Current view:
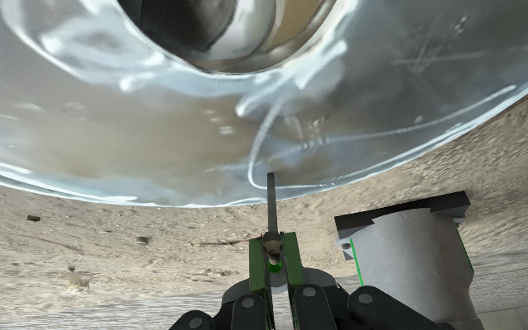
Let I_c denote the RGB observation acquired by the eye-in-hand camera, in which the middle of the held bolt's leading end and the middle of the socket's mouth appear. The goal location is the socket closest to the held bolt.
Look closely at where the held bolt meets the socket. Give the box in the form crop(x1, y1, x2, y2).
crop(210, 220, 310, 320)
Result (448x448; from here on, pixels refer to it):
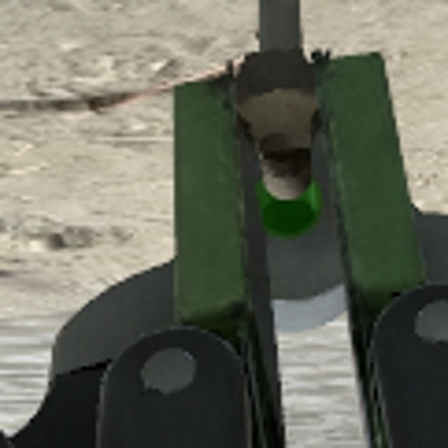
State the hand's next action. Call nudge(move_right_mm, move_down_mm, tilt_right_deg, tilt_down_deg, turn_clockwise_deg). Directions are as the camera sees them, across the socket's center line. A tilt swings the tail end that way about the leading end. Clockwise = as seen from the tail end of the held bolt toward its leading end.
nudge(-0.4, -2.3, 2, 8, 0)
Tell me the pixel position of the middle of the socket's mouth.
[287, 202]
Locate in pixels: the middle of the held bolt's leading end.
[287, 177]
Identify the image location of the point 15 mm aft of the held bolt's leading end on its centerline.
[281, 127]
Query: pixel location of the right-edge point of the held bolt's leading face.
[312, 177]
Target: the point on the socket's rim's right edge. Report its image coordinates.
[318, 201]
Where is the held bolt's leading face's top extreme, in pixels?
[287, 153]
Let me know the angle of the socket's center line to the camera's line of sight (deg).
12.3°
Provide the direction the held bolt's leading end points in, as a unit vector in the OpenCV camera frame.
[0.07, 0.62, 0.78]
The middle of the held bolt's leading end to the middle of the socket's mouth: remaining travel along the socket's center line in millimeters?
Can't tell exactly from nearly end-on: probably 16 to 38 mm. A side view would help.
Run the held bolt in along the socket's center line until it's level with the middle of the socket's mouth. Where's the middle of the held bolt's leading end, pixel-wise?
[290, 219]
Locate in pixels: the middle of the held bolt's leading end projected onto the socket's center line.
[283, 158]
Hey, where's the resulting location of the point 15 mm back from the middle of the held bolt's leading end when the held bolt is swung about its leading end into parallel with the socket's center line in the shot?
[285, 146]
